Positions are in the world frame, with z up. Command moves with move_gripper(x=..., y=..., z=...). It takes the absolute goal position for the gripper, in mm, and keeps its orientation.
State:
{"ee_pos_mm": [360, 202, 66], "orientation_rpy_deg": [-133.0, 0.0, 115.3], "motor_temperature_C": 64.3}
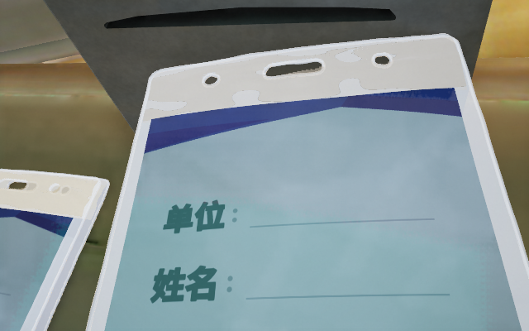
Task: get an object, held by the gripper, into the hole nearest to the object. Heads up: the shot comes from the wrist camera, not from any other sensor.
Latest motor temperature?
64.3 C

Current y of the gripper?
202

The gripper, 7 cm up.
move_gripper(x=360, y=202, z=136)
